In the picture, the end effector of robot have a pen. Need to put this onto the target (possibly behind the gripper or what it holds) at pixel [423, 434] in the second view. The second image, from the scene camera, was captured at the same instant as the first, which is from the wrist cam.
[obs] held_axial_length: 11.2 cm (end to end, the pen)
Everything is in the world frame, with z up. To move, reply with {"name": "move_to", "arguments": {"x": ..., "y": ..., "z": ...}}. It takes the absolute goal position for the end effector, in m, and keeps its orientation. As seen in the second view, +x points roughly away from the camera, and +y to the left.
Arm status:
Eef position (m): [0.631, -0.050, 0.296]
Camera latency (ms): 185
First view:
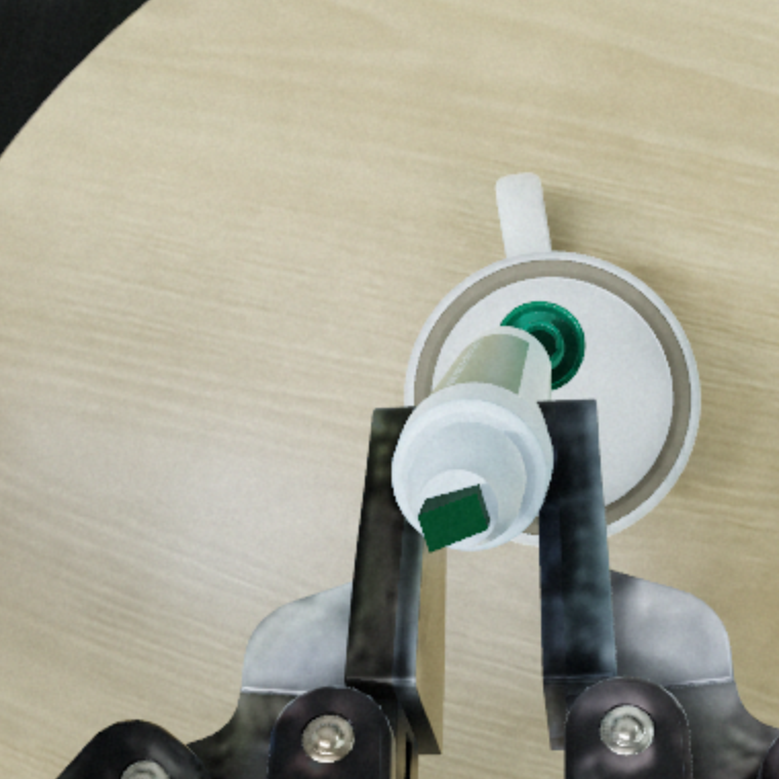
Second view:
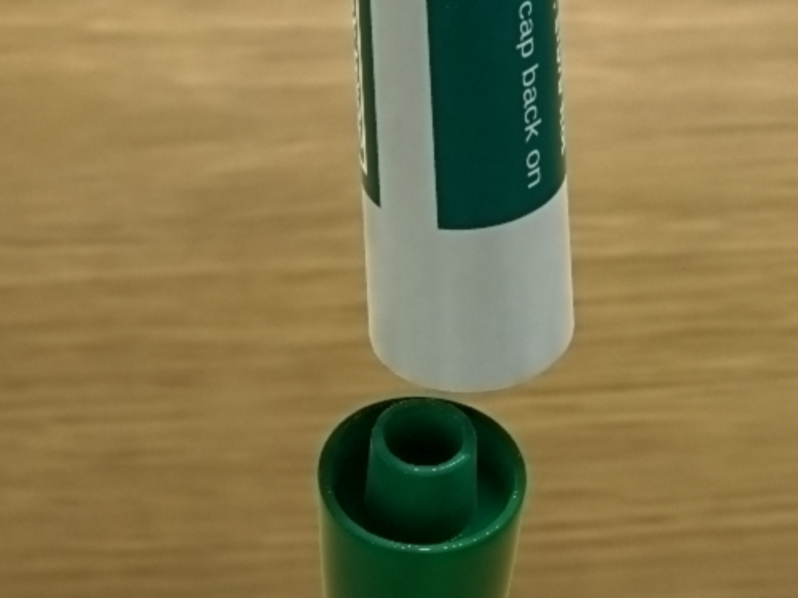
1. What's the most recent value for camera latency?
185 ms
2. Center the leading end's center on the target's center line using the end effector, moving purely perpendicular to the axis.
{"name": "move_to", "arguments": {"x": 0.623, "y": -0.045, "z": 0.296}}
